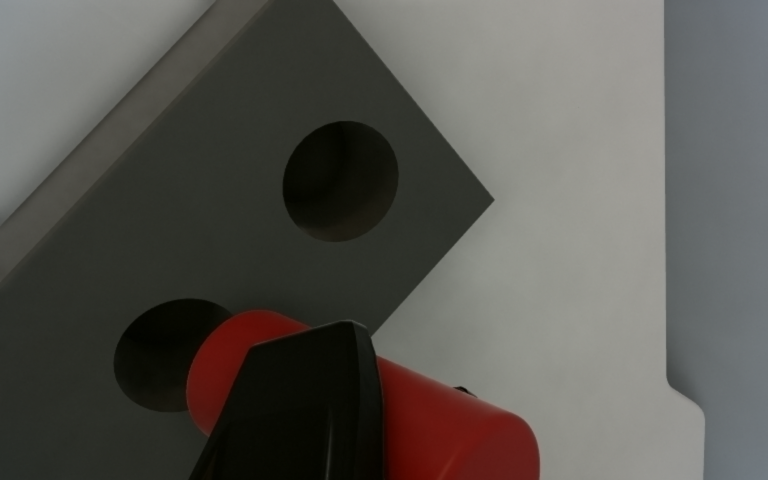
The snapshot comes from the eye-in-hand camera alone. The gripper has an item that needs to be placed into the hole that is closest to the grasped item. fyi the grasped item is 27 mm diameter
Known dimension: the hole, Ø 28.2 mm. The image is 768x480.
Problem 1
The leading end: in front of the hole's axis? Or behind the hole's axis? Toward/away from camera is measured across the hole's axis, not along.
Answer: In front

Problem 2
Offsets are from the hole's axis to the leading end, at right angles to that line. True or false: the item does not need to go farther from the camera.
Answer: False

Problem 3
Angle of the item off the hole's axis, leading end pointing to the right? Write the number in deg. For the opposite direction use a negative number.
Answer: -20

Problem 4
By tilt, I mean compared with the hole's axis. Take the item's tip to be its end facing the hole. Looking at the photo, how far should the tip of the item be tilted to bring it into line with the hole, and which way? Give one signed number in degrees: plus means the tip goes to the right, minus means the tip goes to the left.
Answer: 20°

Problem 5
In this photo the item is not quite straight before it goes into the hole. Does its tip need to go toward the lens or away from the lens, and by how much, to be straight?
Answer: Toward the lens, 2°

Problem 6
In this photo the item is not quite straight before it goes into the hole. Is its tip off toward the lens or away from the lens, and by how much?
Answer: Away from the lens, 2°
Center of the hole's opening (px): (182, 356)
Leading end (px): (246, 373)
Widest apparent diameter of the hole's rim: 136 px
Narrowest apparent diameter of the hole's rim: 110 px
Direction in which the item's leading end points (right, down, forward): [-0.70, -0.17, 0.70]
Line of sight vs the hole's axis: 31°
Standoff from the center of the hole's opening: 18.1 mm
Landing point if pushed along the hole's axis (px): (226, 332)
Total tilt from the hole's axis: 20°
